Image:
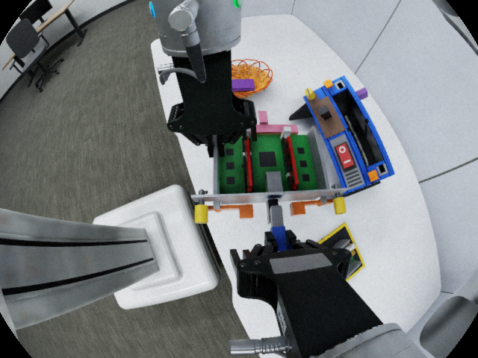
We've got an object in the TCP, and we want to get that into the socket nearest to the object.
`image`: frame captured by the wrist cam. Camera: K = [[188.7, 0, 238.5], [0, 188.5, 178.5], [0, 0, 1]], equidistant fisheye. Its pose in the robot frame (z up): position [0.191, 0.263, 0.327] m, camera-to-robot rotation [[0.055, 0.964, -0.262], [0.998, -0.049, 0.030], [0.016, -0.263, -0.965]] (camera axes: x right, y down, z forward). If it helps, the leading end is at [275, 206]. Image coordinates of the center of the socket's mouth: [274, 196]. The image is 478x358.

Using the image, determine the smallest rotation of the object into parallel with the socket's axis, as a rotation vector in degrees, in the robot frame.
[0, 1, 0]
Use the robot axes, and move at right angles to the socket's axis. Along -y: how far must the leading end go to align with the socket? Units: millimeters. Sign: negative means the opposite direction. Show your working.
Move right ≈ 0.1 mm, along [0.00, 0.98, 0.22]
Move to the far side ≈ 4.0 mm, along [0.09, 0.21, -0.97]
y: 0.1 × 0.98 + 4.0 × 0.21 = 0.9 mm
Final answer: -0.9
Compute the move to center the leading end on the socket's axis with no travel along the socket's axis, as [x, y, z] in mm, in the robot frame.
[0.4, 1.0, -3.9]
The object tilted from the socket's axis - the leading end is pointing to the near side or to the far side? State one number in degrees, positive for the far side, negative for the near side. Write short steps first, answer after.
If it were straight, the object would be seen about 79° from end-on
It's seen about 77° from end-on
Its tail end leans 79 - 77 = 2° to the near side, so its leading end points to the far side
Final answer: 2
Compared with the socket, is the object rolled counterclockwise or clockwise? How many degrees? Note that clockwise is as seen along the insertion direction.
Can't tell exactly from this view: probably between 28 degrees clockwise and 15 degrees counterclockwise. A closer look or another angle would help.
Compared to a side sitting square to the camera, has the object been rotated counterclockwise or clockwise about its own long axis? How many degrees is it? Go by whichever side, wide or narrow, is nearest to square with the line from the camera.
Unclear from this view: somewhere between 44 degrees clockwise and 1 degree clockwise. I'd look again from closer, or from another side.
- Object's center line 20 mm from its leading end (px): [277, 224]
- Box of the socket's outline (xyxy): [268, 195, 281, 198]
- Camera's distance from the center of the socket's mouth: 21.4 cm
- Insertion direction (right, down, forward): [-0.04, -0.94, 0.35]
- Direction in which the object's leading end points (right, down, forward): [-0.04, -0.93, 0.37]
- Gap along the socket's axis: 11.7 mm
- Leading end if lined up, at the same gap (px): [275, 206]
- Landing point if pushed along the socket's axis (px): [274, 195]
